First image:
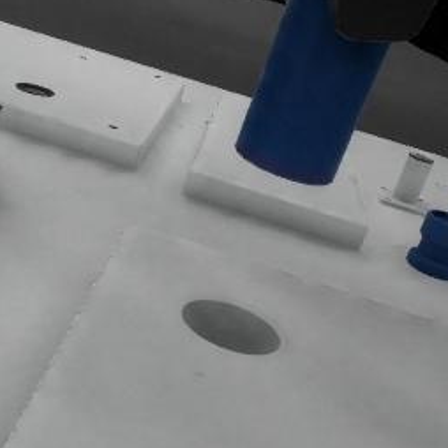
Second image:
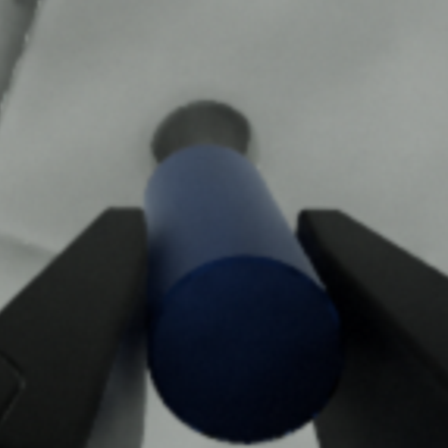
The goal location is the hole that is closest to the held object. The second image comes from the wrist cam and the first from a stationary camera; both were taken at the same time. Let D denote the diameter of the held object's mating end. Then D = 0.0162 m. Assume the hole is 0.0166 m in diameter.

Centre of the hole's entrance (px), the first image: (231, 325)
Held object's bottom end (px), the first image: (282, 165)
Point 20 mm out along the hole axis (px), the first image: (270, 217)
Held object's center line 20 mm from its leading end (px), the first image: (331, 42)
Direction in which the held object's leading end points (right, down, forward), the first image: [-0.30, 0.90, 0.33]
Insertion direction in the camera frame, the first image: [-0.26, 0.90, 0.34]
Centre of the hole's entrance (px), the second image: (204, 154)
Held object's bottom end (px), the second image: (205, 205)
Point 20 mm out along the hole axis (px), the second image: (214, 187)
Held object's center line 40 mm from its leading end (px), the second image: (233, 308)
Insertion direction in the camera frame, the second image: [0.03, -0.19, 0.98]
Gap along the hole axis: 28 mm
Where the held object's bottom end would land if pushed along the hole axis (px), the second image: (193, 155)
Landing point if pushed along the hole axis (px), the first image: (227, 320)
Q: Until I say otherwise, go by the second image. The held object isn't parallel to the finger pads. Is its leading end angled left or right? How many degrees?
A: Right, 0.8°
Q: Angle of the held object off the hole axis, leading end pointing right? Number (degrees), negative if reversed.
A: 0.2
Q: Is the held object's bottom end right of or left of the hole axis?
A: Left
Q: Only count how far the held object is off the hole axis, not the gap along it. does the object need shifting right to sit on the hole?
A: yes
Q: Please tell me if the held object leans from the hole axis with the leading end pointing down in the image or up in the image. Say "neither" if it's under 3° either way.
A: neither
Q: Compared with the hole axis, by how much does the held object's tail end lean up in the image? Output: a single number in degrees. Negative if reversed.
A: 2.3
